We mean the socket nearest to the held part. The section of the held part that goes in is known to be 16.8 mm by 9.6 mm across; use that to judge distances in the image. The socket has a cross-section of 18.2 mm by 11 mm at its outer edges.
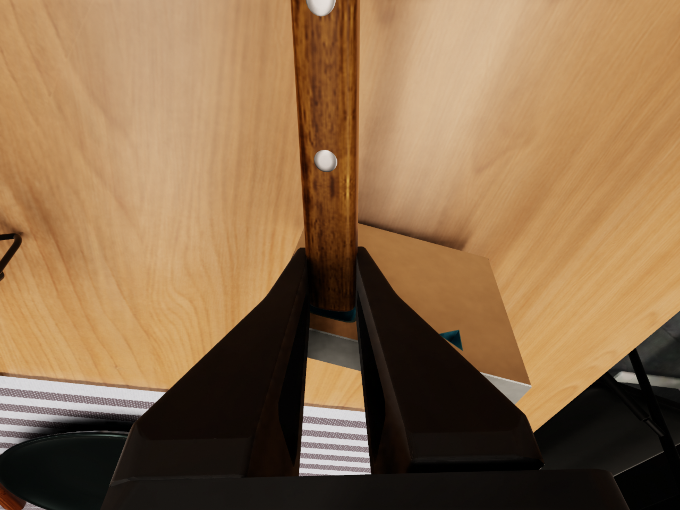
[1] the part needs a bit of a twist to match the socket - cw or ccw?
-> ccw

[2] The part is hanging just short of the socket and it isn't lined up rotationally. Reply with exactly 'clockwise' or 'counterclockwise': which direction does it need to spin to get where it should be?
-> counterclockwise

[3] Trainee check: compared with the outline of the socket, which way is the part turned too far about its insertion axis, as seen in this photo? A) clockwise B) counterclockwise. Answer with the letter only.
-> A

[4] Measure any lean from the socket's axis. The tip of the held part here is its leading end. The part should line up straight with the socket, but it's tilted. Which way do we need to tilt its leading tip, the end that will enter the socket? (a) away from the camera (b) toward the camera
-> b

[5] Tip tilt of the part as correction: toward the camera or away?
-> As correction, the tip should be tilted 3° toward the camera.

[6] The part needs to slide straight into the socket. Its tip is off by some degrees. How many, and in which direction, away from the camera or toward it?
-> 3 degrees, away from the camera.

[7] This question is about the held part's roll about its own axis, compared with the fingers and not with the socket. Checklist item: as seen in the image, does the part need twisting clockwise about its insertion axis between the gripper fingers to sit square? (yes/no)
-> No

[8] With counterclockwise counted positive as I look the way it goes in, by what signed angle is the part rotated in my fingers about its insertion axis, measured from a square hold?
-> -12°

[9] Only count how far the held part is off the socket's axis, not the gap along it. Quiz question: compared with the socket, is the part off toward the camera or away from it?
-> Toward it

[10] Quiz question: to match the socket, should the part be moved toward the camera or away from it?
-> Away from it

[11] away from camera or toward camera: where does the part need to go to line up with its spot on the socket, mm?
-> away from camera, 1.7 mm

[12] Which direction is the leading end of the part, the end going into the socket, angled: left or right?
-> right
